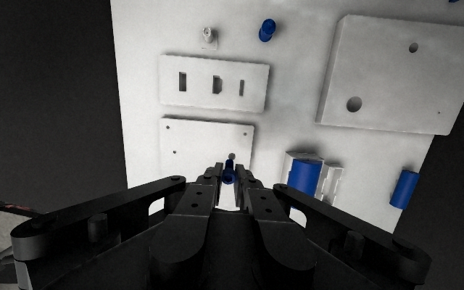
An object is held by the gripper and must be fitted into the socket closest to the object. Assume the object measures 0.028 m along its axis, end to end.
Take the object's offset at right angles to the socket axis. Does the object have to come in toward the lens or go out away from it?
out
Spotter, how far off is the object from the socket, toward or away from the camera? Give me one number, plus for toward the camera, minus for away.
+3 mm
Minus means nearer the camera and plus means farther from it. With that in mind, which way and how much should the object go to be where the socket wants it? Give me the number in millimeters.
+3 mm
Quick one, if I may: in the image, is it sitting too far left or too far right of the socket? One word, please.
left
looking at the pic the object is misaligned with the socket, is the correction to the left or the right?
to the right
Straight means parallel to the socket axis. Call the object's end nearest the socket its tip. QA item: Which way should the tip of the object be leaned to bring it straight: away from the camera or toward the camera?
The tip should be leaned 11° away from the camera.
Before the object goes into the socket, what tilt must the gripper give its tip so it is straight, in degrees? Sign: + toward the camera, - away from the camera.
-11°
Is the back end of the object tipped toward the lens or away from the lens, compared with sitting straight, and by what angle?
Away from the lens, 11°
